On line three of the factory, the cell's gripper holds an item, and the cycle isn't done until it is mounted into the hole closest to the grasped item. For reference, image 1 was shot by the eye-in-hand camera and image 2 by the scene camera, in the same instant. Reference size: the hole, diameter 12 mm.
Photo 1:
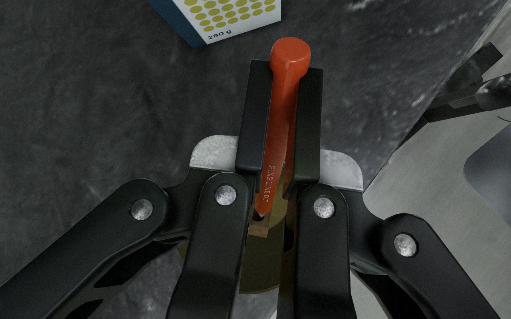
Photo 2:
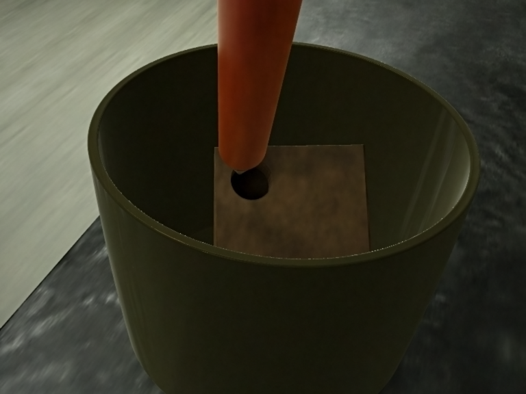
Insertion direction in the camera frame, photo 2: [-0.08, 0.14, 0.99]
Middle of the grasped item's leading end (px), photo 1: (261, 216)
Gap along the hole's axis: 1.1 mm
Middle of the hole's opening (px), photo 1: (257, 214)
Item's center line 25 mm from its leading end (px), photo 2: (242, 144)

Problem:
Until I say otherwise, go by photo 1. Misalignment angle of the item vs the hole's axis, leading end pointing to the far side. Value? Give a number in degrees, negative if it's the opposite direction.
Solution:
5.0

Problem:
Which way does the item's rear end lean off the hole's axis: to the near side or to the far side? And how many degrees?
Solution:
5.0° to the near side
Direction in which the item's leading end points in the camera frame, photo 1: [-0.04, 0.51, 0.86]

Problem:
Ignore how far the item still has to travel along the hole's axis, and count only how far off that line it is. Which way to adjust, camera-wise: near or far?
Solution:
Far.
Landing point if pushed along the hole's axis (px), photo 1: (261, 217)
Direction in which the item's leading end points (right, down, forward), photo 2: [-0.07, 0.23, 0.97]
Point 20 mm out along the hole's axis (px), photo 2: (256, 165)
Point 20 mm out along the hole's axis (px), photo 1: (258, 202)
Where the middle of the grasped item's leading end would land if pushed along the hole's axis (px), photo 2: (239, 172)
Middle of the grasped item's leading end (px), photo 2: (239, 171)

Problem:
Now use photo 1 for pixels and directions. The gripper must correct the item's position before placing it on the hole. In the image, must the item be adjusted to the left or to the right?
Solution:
To the left
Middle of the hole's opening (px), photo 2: (251, 179)

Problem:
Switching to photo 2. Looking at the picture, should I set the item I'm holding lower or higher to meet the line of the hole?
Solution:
lower

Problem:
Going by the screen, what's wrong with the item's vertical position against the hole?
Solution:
It's high
